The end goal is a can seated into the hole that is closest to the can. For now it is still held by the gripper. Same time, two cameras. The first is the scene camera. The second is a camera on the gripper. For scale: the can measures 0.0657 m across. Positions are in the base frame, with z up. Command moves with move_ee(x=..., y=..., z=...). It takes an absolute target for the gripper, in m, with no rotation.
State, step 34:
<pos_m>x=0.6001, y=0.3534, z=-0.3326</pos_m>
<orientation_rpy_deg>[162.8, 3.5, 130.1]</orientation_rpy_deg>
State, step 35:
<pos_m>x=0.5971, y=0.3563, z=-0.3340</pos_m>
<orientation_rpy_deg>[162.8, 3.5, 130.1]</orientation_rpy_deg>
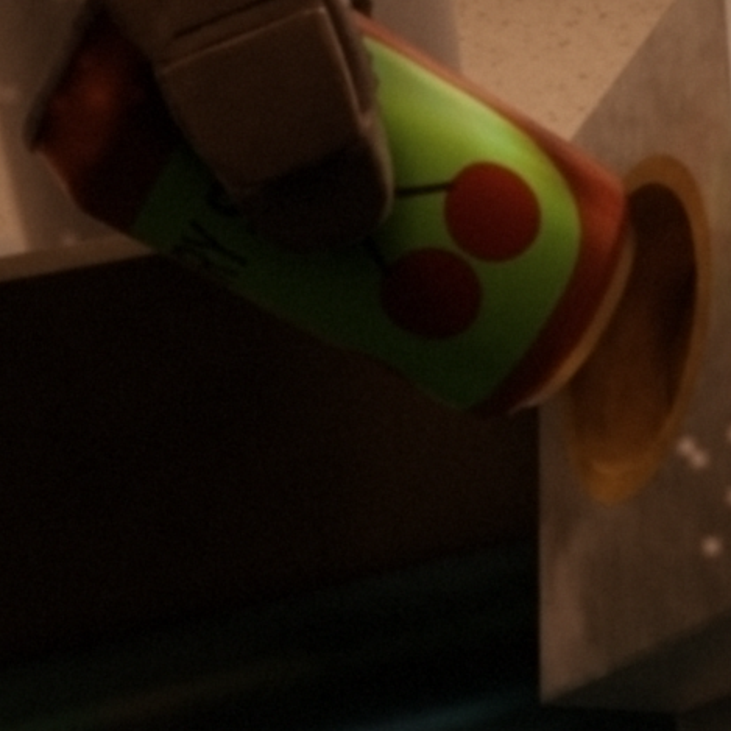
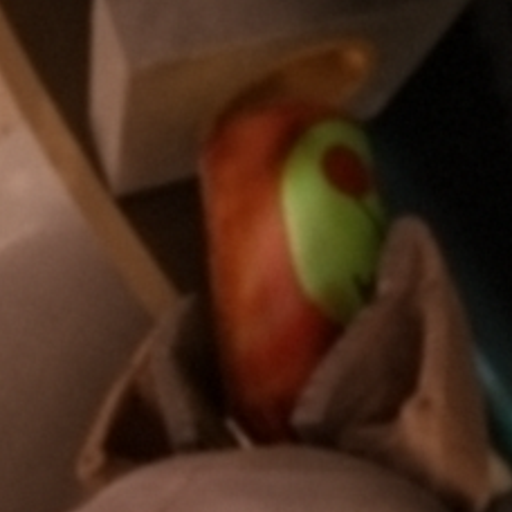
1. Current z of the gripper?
-0.3340 m
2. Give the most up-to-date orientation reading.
[162.8, 3.5, 130.1]
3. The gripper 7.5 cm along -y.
move_ee(x=0.5971, y=0.2813, z=-0.3340)
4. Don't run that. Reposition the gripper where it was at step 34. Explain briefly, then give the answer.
Now at x=0.5971, y=0.3563, z=-0.3340
Move by x=0.0030, y=-0.0029, z=0.0014
x: 0.5971 + 0.0030 = 0.6001
y: 0.3563 - 0.0029 = 0.3534
z: -0.3340 + 0.0014 = -0.3326
So: move_ee(x=0.6001, y=0.3534, z=-0.3326)
